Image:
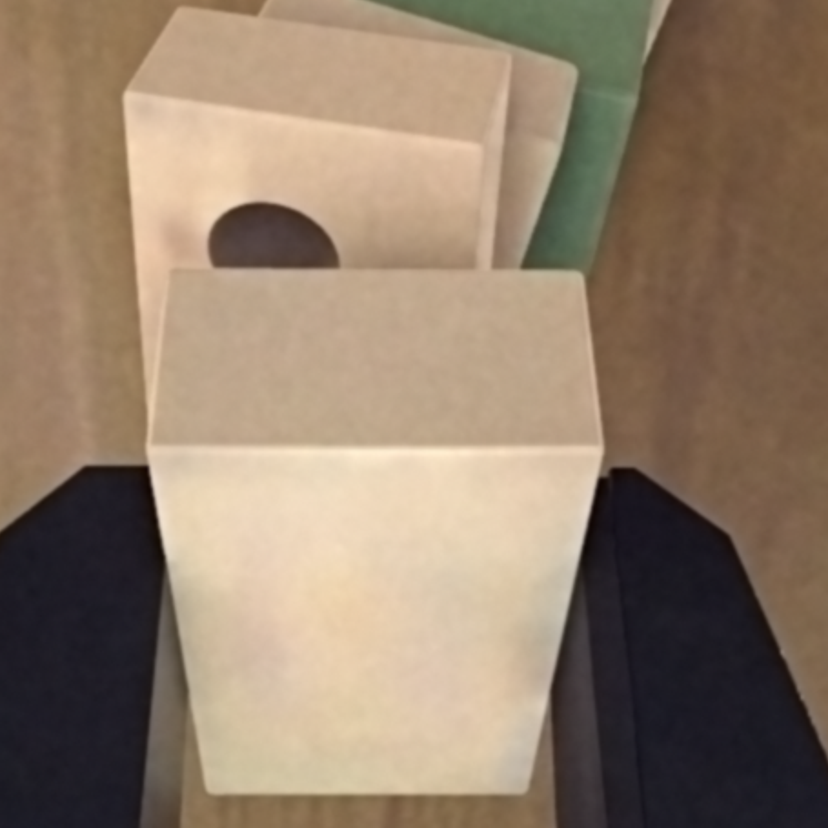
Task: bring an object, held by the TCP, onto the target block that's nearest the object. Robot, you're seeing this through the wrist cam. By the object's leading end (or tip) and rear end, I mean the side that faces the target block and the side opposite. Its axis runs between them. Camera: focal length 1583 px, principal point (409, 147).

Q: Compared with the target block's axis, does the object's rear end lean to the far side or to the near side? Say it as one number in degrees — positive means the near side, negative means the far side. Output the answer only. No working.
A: -9
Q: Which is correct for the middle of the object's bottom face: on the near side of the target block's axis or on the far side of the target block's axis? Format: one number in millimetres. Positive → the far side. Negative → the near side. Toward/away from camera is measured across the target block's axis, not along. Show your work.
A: Leading end at (370, 483), target block at (299, 392)
Gap along the axis ≈ 9.5 mm
Pushed straight on, it lands at (393, 405)
Its miss has a component of 18.6 px to the near side
Scale that way ≈ 7.94 px/mm
Offset = 18.6 / 7.94 = 2.3 mm
Answer: -2.3
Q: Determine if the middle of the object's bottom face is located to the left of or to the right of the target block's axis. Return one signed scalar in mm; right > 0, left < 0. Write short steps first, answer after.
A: Leading end at (370, 483), target block at (299, 392)
Gap along the axis ≈ 9.5 mm
Pushed straight on, it lands at (393, 405)
Its miss has a component of 93.8 px right
Scale that way ≈ 11.24 px/mm
Offset = 93.8 / 11.24 = 8.3 mm
Answer: 8.3
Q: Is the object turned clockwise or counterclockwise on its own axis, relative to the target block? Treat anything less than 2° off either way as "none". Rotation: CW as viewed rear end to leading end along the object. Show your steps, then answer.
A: Across its leading end, its midline runs from (193, 483) to (545, 483)
Matched to the target block, that would run from (193, 484) to (545, 482)
So it's rolled about 0°
Answer: none
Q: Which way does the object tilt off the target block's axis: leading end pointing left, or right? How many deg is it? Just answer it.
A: 15° left
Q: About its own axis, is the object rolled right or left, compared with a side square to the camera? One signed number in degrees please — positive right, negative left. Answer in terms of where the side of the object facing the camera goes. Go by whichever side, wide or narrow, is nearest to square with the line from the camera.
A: 1
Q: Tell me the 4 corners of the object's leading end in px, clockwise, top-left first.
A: (164, 264), (584, 266), (517, 640), (214, 641)
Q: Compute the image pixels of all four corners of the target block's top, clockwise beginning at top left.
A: (117, 88), (489, 145), (445, 638), (154, 580)
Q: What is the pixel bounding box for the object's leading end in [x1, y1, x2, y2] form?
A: [164, 264, 584, 641]
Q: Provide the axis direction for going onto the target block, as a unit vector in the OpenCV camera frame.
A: [0.20, -0.56, 0.80]
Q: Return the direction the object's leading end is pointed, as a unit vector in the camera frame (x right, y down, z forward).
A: [-0.02, -0.73, 0.68]
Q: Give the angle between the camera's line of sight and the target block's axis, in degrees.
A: 46
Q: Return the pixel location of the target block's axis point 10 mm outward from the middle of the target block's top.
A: (268, 474)
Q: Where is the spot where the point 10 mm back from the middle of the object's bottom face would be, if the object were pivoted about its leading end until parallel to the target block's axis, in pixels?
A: (342, 576)
